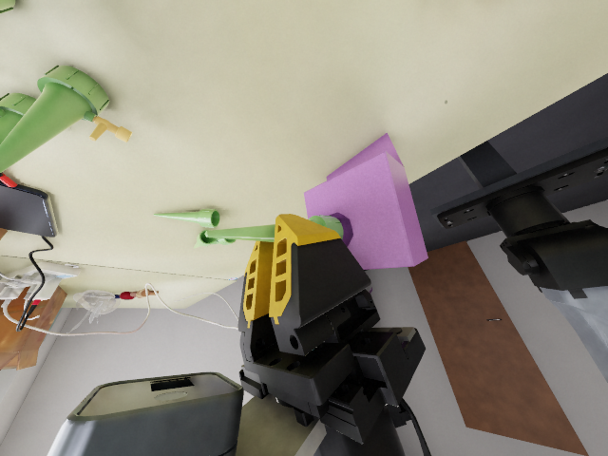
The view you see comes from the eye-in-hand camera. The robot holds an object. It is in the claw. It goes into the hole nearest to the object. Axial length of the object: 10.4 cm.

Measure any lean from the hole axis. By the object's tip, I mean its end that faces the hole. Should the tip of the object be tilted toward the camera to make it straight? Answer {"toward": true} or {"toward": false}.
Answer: {"toward": false}
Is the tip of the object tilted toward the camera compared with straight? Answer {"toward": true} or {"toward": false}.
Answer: {"toward": true}
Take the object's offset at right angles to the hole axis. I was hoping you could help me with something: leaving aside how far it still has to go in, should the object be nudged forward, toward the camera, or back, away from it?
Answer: forward
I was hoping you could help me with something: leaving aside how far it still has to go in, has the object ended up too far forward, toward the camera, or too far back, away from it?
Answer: back
